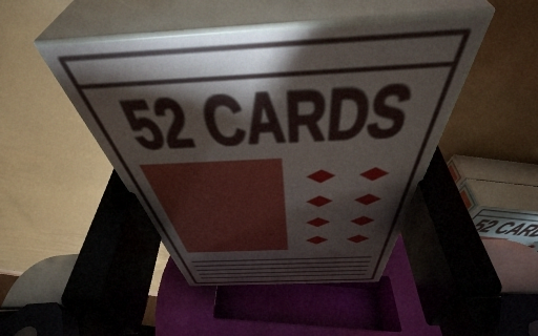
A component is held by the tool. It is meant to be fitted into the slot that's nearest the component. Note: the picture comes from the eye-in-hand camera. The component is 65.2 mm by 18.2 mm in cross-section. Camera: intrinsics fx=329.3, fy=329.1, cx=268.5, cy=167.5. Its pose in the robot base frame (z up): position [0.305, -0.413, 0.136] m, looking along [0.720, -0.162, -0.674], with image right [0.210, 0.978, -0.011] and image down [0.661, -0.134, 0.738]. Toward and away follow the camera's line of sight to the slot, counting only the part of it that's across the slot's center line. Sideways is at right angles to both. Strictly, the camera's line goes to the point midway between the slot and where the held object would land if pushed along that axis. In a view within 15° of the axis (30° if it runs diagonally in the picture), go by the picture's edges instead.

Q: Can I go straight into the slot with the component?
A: No. Swing the component's back end 11° to the right and 7° away from the viewer, pivoting on its leading end. Shift the component 13.9 mm to the right and 1.6 mm toward the viewer. Then slide it straight in.

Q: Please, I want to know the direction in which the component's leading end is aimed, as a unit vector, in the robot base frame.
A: [0.99, -0.14, -0.02]

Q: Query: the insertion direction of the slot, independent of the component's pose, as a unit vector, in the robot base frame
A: [0.93, -0.35, 0.00]

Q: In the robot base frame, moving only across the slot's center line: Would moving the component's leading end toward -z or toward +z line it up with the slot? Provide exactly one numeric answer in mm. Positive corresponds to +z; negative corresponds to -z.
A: 7.8

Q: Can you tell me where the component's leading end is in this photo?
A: (282, 259)

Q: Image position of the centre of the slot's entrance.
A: (308, 295)

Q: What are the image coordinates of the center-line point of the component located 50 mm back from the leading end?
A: (273, 168)

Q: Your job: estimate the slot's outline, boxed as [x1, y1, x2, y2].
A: [212, 260, 402, 332]

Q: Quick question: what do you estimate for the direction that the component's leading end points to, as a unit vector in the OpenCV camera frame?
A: [0.08, 0.66, 0.75]

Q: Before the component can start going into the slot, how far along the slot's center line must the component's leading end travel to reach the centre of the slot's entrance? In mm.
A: 10.8 mm

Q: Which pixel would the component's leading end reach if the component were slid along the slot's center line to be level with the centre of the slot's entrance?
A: (277, 272)
